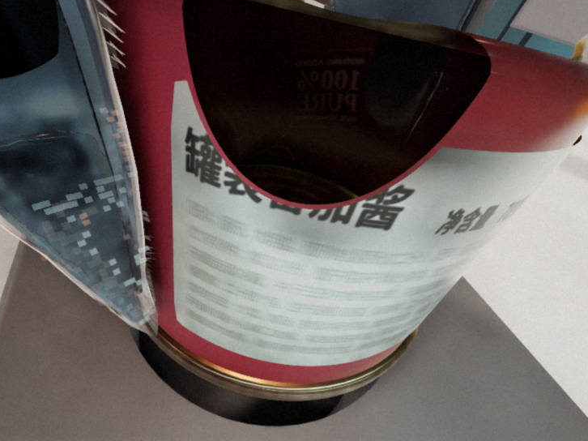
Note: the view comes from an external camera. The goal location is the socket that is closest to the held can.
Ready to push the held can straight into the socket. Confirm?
Not yet. Tilt the held can's rear end 2.5 degrees right and 6.6 degrees towards the camera, pivoting on its leading end. Then push it straight in.
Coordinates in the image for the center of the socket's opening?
[272, 260]
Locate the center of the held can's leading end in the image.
[278, 245]
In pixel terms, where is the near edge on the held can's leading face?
[229, 393]
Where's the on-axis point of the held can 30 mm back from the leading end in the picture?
[319, 88]
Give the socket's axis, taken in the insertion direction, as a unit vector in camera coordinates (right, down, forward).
[-0.20, 0.71, 0.67]
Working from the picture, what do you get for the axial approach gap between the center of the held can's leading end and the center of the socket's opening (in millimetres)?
5 mm
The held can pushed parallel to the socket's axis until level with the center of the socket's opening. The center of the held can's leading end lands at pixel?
[273, 259]
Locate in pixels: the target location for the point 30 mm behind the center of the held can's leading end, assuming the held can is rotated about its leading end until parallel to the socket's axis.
[326, 98]
